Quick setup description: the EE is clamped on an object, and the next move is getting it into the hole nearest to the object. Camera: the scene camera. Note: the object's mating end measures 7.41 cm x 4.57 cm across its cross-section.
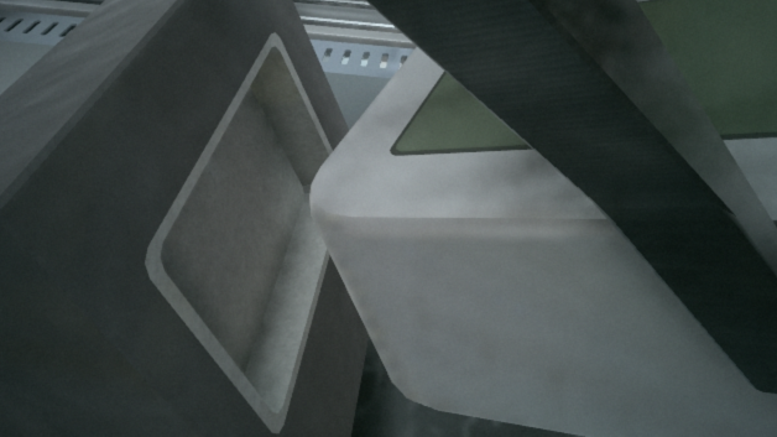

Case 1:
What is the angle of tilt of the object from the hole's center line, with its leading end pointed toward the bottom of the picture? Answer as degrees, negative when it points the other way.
-8
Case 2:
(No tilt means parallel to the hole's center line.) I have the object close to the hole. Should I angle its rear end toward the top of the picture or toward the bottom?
Top
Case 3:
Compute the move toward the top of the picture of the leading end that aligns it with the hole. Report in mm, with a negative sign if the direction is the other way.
0.2
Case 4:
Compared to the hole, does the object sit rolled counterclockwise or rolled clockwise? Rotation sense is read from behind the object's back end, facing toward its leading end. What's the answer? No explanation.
clockwise
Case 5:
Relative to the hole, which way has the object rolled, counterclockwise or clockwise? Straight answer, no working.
clockwise
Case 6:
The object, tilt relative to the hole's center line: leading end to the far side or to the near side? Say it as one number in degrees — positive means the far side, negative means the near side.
13
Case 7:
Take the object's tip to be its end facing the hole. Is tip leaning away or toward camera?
away
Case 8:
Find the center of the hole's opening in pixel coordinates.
(276, 211)
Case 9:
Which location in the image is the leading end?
(409, 187)
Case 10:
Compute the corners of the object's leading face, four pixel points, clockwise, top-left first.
(430, 24), (478, 187), (385, 372), (296, 189)
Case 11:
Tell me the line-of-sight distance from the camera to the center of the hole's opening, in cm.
14.4 cm
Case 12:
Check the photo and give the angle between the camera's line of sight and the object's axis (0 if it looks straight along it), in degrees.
62°
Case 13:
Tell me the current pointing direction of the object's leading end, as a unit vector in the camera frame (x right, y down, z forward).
[-0.86, 0.00, 0.51]
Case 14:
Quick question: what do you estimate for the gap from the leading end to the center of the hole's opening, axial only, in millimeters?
30.7 mm
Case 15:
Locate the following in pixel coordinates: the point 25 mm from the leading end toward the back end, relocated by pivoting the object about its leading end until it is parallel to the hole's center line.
(531, 164)
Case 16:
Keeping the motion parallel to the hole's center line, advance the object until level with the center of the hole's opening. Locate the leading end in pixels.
(277, 212)
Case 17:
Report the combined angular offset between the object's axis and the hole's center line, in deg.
16°
